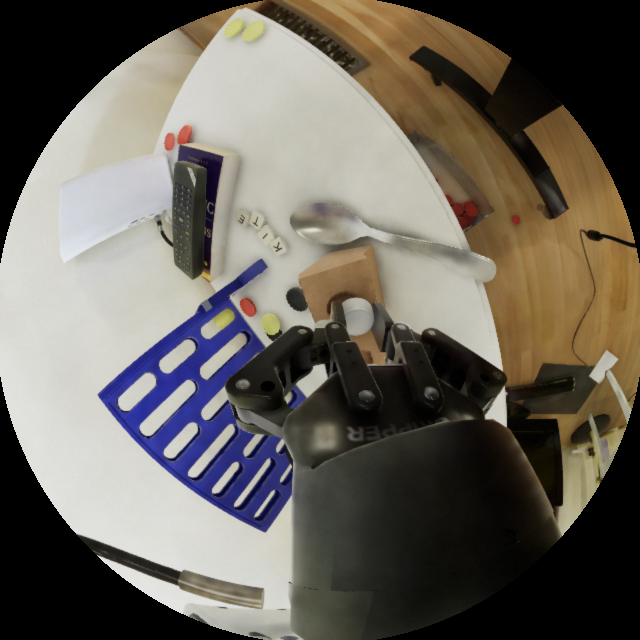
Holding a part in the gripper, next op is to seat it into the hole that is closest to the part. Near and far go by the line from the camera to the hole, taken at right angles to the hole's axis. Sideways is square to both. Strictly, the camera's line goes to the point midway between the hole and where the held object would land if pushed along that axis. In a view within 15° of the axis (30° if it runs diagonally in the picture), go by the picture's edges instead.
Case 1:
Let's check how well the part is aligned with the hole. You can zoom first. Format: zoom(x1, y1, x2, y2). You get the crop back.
zoom(300, 250, 400, 350)
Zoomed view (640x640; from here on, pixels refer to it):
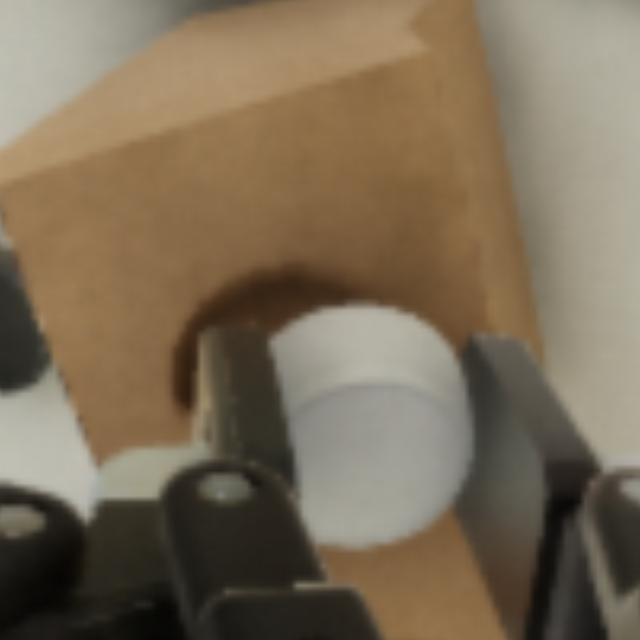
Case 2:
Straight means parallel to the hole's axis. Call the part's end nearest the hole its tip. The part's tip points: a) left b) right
b
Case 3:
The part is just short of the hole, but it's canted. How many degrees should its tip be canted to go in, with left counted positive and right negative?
+5.8°
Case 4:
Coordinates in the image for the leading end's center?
(351, 402)
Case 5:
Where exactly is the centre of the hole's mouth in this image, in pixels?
(286, 372)
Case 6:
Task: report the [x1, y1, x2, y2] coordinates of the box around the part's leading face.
[237, 304, 462, 491]
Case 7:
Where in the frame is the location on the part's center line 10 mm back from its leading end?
(362, 451)
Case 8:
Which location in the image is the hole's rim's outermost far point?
(323, 464)
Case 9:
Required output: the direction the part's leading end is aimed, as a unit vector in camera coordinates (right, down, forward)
[-0.01, -0.60, 0.80]
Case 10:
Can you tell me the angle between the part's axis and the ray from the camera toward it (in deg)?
36.3 degrees
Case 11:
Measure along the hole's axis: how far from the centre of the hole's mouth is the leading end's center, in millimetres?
11.6 mm
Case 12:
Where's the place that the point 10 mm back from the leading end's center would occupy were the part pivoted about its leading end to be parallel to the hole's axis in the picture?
(367, 442)
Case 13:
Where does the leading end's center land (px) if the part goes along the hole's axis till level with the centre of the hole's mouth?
(333, 361)
